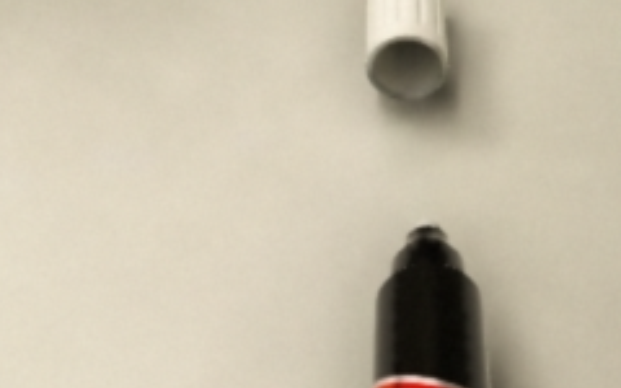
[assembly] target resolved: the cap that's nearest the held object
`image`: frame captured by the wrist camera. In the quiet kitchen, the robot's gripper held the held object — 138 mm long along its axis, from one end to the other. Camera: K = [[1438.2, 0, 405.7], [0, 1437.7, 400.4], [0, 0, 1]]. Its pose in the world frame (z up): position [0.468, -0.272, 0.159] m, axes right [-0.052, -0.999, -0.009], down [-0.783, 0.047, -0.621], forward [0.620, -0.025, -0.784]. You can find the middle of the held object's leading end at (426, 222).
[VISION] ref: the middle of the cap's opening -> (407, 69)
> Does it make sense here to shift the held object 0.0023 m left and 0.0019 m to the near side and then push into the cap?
No. Tilt the held object's back end 11° to the far side, pivoting on its leading end. Then make that move, and push it straight in.
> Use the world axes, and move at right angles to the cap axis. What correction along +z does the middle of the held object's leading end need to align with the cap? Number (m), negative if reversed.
0.0018
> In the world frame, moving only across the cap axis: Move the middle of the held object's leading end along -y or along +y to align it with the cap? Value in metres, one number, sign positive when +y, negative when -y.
0.0024
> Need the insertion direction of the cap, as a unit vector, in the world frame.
[1.00, -0.04, 0.00]
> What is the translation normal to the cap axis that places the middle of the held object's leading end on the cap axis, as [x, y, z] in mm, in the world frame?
[0.1, 2.4, 1.8]
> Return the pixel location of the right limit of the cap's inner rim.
(442, 68)
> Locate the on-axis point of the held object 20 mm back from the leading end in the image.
(428, 301)
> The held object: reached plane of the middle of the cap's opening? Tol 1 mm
no
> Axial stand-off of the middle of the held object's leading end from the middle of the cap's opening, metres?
0.0336 m
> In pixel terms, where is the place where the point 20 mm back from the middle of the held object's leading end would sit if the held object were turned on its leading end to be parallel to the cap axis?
(429, 322)
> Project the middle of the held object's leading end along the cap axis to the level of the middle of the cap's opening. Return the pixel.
(421, 78)
